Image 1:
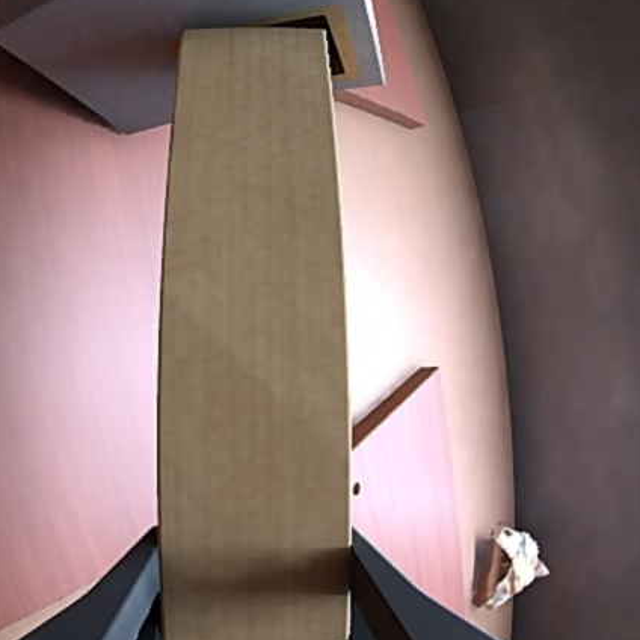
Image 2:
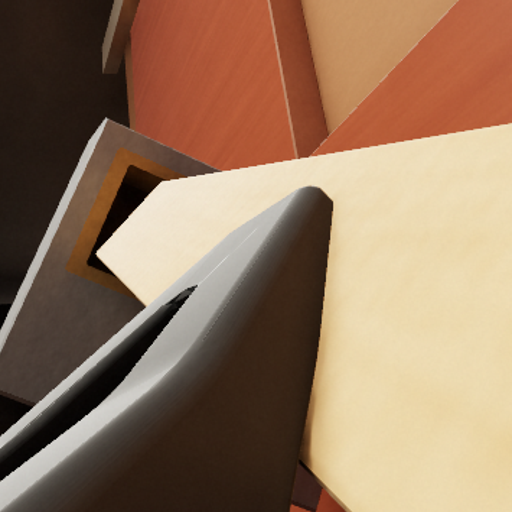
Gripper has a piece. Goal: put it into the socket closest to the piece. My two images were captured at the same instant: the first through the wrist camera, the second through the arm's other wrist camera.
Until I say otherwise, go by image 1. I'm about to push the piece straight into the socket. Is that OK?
Not yet. Tilt the piece's rear end 5.8° away from the viewer, pivoting on its leading end. Roll it 19.5° anticlockwise, as seen from its rear end. Move the piece 4.2 mm to the right and 4.6 mm away from the viewer. Then slide it straight in.

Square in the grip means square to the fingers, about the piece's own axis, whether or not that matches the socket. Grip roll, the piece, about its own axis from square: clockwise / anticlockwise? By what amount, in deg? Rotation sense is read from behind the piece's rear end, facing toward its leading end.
Anticlockwise, 0.9°

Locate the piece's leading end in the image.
(253,58)

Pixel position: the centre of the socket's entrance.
(267,58)

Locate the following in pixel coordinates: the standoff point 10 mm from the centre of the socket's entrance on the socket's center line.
(268,84)

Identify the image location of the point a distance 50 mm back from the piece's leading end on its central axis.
(253,205)

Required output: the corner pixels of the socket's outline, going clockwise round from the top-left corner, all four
(182,47), (325,14), (345,73), (222,96)

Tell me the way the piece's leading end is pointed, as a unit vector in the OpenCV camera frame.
[-0.01, -0.99, 0.12]

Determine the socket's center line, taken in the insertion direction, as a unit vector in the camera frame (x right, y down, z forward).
[-0.02, -1.00, 0.02]

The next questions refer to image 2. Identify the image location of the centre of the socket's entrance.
(174,241)

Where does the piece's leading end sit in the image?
(178,264)

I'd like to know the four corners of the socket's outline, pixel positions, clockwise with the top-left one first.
(129,163), (256,220), (220,320), (85,264)

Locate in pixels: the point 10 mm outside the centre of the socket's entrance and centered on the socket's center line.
(183,240)

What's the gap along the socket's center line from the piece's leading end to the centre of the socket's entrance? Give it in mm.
3.6 mm

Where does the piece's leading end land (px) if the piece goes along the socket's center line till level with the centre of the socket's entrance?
(175,264)

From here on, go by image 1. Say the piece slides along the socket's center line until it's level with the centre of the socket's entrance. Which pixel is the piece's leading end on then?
(253,49)
